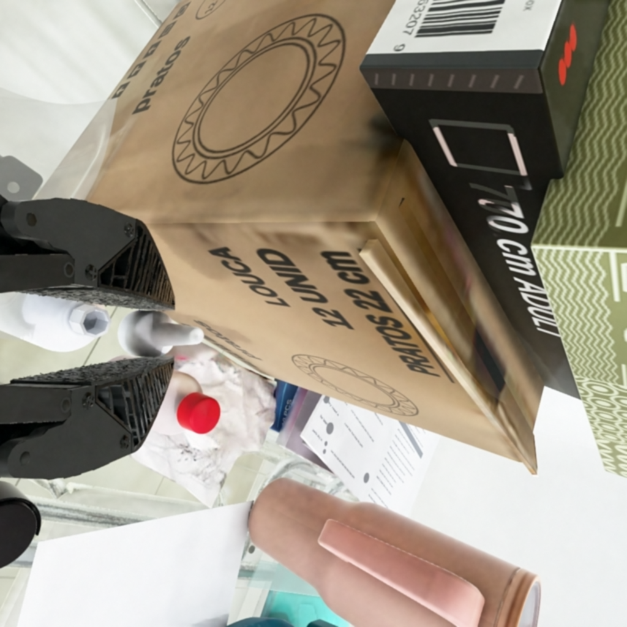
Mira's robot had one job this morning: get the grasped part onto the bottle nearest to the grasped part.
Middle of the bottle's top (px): [96, 322]
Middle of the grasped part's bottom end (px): [139, 333]
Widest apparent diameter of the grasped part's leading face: 46 px
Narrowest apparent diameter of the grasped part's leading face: 43 px
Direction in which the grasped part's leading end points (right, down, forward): [-0.75, 0.01, 0.66]
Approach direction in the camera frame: [-0.77, -0.12, 0.63]
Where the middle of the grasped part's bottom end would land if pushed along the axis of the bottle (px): [100, 322]
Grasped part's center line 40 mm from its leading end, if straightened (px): [196, 348]
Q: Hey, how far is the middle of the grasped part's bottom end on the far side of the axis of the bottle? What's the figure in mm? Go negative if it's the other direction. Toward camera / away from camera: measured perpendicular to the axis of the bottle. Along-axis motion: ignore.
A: +2.2
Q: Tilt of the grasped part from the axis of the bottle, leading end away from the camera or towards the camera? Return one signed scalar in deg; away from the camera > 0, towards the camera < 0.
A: +4
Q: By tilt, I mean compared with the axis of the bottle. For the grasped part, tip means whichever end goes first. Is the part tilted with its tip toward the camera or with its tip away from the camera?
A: It's tilted 4° with its tip away from the camera.
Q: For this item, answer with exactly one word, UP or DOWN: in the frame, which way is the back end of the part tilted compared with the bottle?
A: UP
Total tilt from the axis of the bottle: 7 deg
